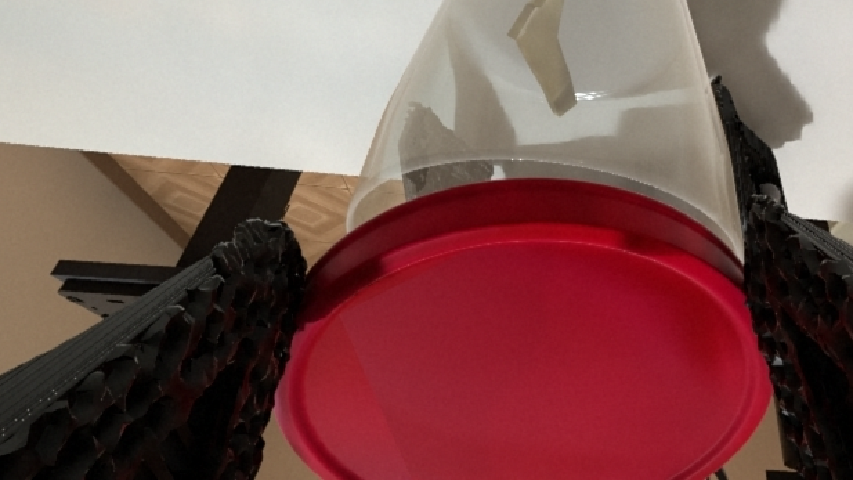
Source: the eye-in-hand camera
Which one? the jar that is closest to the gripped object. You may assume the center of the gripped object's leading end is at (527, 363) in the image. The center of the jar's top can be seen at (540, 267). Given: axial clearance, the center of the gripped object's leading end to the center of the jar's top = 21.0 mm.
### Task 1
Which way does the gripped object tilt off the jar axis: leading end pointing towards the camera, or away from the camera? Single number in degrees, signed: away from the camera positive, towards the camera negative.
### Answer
21
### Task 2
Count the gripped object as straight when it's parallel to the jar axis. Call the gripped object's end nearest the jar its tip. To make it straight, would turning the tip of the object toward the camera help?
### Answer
Yes
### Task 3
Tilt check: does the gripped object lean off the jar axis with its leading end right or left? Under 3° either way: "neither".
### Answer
left
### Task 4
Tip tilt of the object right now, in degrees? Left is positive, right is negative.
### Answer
+7°
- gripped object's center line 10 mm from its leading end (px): (529, 411)
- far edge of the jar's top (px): (533, 331)
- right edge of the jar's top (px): (736, 291)
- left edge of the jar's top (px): (348, 244)
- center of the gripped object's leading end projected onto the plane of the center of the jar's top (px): (538, 267)
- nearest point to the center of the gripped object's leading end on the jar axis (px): (529, 363)
